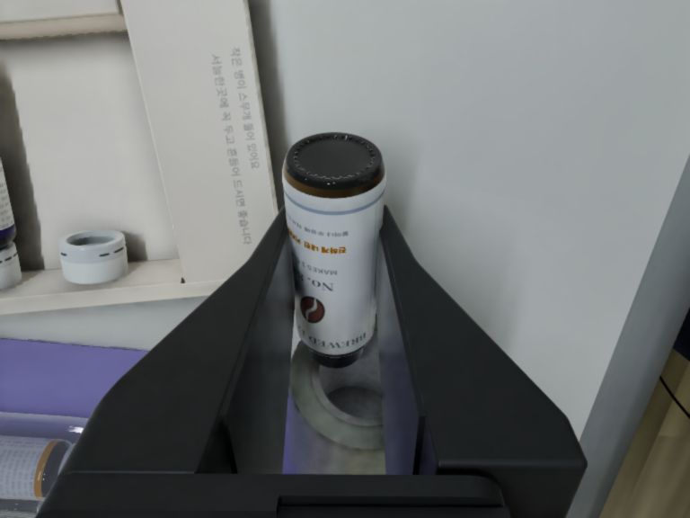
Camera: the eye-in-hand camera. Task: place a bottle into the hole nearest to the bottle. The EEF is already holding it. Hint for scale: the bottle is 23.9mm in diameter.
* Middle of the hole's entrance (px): (364, 373)
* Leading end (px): (336, 345)
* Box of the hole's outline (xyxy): [319, 334, 410, 418]
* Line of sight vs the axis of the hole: 28 degrees
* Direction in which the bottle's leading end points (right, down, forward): [-0.01, 0.73, 0.69]
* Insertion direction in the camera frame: [-0.08, 0.65, 0.76]
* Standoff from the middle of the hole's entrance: 6.0 mm
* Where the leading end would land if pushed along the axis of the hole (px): (334, 354)

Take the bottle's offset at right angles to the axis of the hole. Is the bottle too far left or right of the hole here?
left

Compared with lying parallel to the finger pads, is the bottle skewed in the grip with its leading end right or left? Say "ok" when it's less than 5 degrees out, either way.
ok

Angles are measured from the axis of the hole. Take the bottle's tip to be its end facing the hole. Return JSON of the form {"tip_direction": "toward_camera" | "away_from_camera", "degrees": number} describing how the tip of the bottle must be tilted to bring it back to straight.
{"tip_direction": "away_from_camera", "degrees": 5}

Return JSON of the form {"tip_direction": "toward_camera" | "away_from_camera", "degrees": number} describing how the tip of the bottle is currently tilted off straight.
{"tip_direction": "toward_camera", "degrees": 5}

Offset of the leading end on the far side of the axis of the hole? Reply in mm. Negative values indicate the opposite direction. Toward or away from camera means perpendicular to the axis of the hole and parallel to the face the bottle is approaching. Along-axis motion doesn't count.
4.9

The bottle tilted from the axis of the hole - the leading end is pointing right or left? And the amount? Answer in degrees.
Right, 5 degrees
